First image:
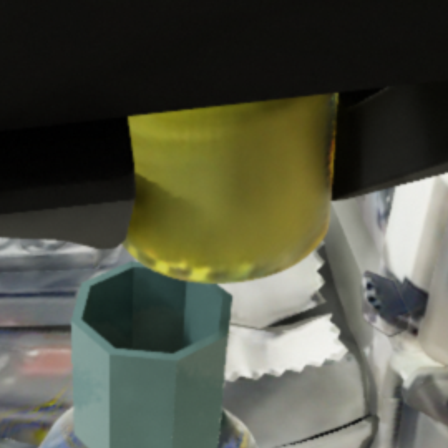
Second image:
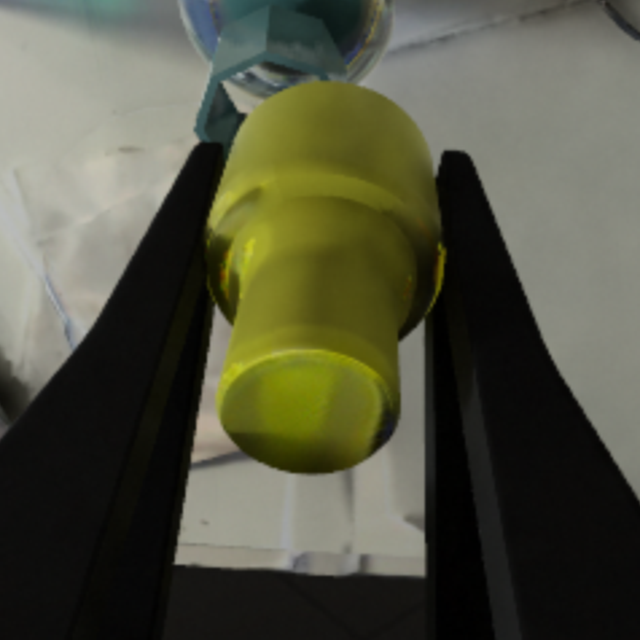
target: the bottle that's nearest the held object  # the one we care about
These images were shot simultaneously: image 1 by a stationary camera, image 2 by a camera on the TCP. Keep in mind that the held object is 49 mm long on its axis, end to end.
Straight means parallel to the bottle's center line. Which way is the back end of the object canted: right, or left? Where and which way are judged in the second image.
It's canted left.
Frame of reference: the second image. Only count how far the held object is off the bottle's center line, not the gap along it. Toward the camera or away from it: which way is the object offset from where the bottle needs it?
Away
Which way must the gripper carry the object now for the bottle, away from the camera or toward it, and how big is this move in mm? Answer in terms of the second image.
Toward the camera, 1.1 mm.
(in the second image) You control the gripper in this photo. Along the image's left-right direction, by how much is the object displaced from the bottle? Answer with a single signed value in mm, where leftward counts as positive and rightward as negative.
-8.5 mm
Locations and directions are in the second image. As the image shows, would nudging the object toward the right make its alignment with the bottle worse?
Yes
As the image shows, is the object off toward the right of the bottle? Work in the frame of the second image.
Yes
